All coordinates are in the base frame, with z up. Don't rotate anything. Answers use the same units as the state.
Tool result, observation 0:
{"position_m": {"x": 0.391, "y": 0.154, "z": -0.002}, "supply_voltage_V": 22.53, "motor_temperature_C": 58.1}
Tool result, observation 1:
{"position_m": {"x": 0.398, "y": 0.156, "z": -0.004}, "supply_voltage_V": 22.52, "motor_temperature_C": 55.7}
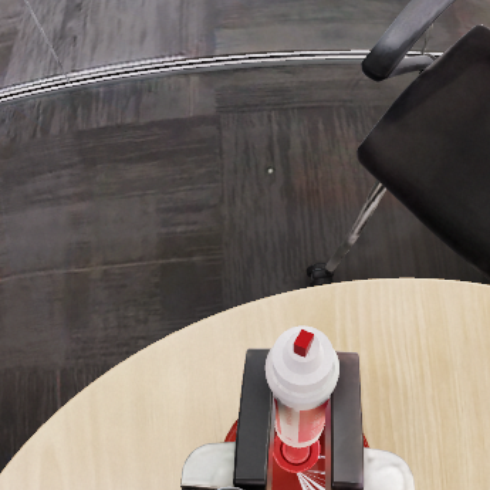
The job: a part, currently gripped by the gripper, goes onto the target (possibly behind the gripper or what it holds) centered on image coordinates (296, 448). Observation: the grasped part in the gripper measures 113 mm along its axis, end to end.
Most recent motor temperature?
55.7 C
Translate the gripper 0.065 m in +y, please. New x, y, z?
{"x": 0.398, "y": 0.221, "z": -0.004}
